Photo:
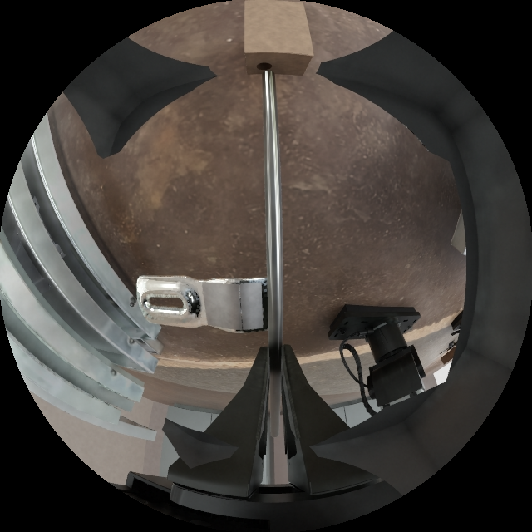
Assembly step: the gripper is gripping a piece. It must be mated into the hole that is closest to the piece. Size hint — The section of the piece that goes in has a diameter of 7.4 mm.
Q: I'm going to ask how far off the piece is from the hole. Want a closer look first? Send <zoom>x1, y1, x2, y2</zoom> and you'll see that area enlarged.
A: <zoom>230, 30, 330, 130</zoom>
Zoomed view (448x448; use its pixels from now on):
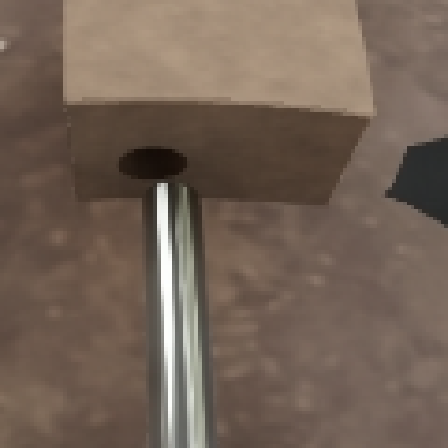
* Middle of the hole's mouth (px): (152, 164)
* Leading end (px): (170, 195)
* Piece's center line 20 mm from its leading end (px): (175, 293)
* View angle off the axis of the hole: 54 deg
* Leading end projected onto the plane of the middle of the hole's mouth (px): (169, 169)
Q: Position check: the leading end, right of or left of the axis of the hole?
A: Right
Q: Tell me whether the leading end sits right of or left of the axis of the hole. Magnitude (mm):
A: Right, 2.1 mm
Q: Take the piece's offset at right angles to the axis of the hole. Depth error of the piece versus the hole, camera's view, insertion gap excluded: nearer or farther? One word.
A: farther
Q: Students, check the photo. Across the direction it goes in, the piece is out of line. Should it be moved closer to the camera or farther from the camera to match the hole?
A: Closer
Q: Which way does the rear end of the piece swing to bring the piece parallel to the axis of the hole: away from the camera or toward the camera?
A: Away
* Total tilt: 15 deg
